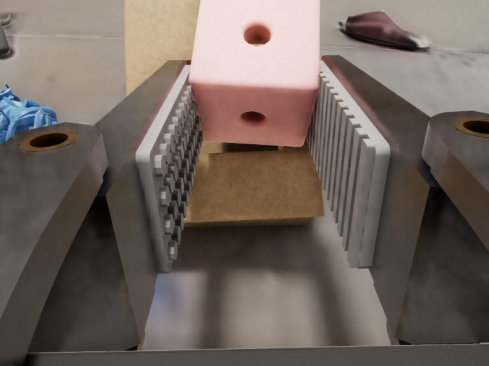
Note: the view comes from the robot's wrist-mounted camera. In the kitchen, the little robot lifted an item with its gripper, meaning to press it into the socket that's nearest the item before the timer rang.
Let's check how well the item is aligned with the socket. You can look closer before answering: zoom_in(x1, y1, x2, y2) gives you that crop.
zoom_in(130, 10, 380, 260)
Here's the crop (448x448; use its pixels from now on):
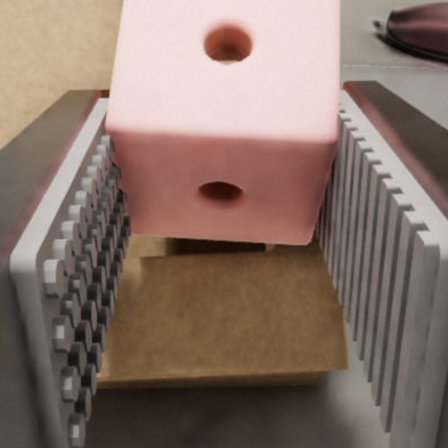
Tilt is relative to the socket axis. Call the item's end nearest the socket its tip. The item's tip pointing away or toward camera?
toward
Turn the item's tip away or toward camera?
away
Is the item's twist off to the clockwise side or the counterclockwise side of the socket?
clockwise
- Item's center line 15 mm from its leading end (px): (226, 109)
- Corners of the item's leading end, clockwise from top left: (148, 89), (313, 98), (310, 248), (129, 237)
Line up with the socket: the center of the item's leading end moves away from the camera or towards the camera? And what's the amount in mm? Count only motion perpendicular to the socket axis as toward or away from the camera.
0.5 mm away
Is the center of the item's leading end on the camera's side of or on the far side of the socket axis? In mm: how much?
0.5 mm to the camera's side
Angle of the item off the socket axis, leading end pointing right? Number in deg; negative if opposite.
1
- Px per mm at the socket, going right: 5.7
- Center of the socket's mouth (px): (184, 169)
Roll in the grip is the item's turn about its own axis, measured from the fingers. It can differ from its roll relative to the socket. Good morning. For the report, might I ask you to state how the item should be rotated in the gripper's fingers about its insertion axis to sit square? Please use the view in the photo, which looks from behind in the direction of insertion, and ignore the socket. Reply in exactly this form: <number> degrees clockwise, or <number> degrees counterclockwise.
5 degrees counterclockwise
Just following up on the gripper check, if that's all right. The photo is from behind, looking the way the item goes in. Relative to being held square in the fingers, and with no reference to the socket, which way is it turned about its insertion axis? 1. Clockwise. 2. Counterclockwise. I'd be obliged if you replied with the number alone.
1
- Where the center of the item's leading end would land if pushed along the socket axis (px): (224, 172)
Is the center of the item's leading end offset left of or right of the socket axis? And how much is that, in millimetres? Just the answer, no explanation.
7.0 mm right
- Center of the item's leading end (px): (225, 165)
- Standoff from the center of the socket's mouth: 4.3 mm
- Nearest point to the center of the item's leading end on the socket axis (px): (183, 162)
